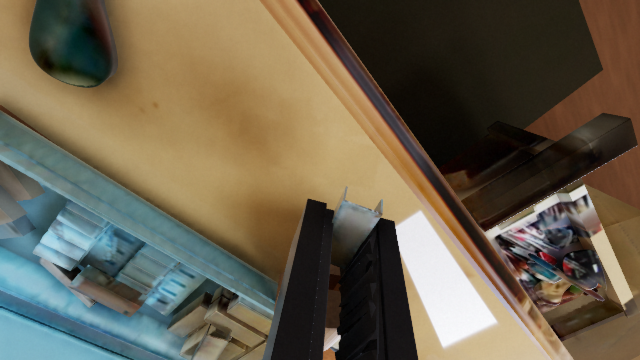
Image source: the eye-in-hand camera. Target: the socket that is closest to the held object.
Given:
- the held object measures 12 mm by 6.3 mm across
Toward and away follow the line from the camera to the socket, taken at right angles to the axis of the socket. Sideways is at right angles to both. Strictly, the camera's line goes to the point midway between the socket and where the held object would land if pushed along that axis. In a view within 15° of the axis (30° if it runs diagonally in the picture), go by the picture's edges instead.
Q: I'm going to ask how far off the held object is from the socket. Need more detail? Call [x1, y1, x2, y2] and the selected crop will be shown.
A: [260, 170, 400, 310]
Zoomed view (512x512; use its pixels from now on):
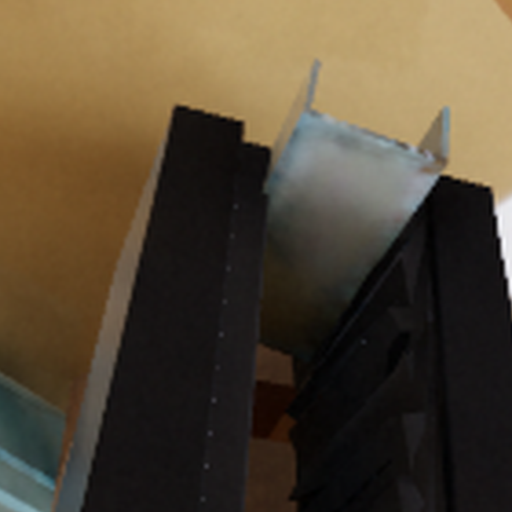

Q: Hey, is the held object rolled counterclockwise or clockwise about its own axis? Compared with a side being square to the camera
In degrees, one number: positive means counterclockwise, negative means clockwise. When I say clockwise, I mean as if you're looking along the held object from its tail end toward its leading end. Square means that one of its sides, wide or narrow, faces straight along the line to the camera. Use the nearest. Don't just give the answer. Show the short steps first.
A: Across its leading end, its midline runs from (204,296) to (312,335)
Square to the camera, that would run from (209,284) to (308,348)
So it's rolled about 16° counterclockwise
=> 16

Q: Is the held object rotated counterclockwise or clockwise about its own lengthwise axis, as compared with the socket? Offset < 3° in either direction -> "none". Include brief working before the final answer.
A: Across its leading end, its midline runs from (204,296) to (312,335)
Matched to the socket, that would run from (202,305) to (313,326)
So it's rolled about 10° clockwise
=> clockwise

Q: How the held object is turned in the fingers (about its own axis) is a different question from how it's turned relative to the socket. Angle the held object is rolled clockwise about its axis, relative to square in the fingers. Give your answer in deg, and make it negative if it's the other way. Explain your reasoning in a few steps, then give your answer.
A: Across its leading end, its midline runs from (204,296) to (312,335)
Square in the fingers, that would run from (203,302) to (313,328)
So it's rolled about 7° clockwise
=> 7

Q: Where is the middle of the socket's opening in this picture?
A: (251,407)

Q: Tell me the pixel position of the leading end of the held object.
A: (258,315)

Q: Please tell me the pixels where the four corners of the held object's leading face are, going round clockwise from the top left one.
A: (210,271), (316,309), (308,362), (197,322)

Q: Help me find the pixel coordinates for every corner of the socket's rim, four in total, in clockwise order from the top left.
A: (200,369), (302,387), (303,445), (196,428)

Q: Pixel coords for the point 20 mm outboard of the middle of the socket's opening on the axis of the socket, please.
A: (304,321)

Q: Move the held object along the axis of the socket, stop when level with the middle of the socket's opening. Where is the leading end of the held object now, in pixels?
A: (213,397)

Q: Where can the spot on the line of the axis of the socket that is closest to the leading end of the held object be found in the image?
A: (300,327)

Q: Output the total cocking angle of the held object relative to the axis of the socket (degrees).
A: 1°
